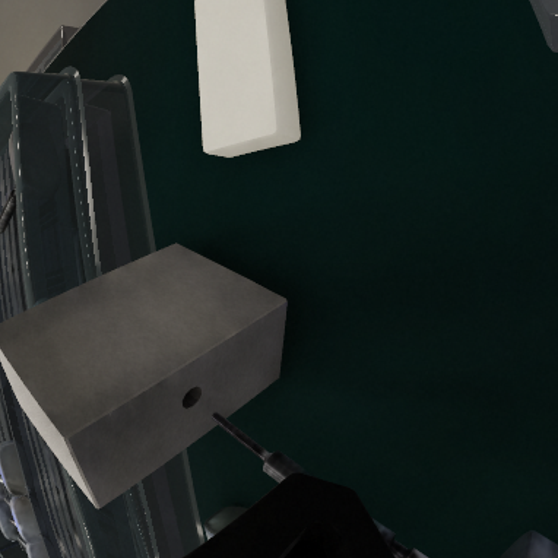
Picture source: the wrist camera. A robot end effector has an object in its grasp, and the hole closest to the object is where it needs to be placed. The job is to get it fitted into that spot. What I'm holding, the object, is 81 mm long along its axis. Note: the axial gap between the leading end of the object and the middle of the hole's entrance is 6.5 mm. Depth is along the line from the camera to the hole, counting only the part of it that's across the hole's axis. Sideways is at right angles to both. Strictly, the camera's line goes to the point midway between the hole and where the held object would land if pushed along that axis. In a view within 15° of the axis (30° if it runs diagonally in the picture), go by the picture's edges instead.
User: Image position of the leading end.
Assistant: [213, 414]

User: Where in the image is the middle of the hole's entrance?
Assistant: [192, 397]

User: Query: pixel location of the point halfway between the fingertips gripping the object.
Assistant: [323, 497]

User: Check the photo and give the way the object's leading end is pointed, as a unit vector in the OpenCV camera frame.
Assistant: [-0.69, -0.43, 0.58]

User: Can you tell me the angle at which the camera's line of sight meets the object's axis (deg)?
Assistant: 61.0 degrees

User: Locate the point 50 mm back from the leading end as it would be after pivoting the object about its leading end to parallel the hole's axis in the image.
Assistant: [385, 541]

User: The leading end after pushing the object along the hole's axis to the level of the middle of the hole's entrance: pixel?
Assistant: [195, 400]

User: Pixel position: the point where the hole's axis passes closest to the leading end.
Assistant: [209, 411]

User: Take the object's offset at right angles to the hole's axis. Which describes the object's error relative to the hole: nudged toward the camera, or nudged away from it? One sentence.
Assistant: It's nudged away from the camera.

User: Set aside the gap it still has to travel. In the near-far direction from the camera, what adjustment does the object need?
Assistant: Move it nearer the camera.

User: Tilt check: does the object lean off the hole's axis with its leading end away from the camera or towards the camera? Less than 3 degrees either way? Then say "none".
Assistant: none

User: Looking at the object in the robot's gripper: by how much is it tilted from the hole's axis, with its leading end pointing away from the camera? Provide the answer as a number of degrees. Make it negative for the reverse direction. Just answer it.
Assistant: 0.4

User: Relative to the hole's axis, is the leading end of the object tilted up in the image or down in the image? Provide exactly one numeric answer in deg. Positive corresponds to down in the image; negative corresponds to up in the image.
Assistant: -0.5
